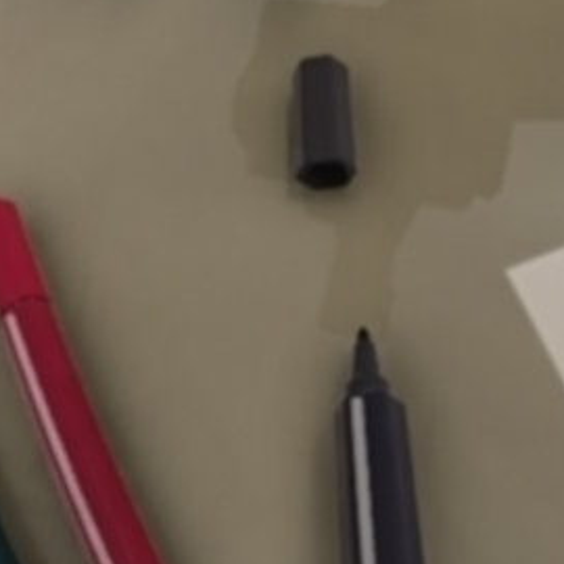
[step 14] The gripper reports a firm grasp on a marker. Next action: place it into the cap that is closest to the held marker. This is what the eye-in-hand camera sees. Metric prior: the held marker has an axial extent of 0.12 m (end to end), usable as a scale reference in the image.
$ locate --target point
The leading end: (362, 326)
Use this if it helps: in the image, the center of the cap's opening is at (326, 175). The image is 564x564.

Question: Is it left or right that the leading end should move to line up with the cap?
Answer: left

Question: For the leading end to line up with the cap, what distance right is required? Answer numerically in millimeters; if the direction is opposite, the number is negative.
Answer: -4.2

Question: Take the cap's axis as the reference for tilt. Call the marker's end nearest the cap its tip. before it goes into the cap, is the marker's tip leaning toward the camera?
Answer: no

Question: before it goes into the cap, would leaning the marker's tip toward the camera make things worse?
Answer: no
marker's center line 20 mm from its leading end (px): (370, 423)
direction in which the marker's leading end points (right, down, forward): [-0.08, -0.75, 0.66]
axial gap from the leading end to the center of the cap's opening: 31.0 mm
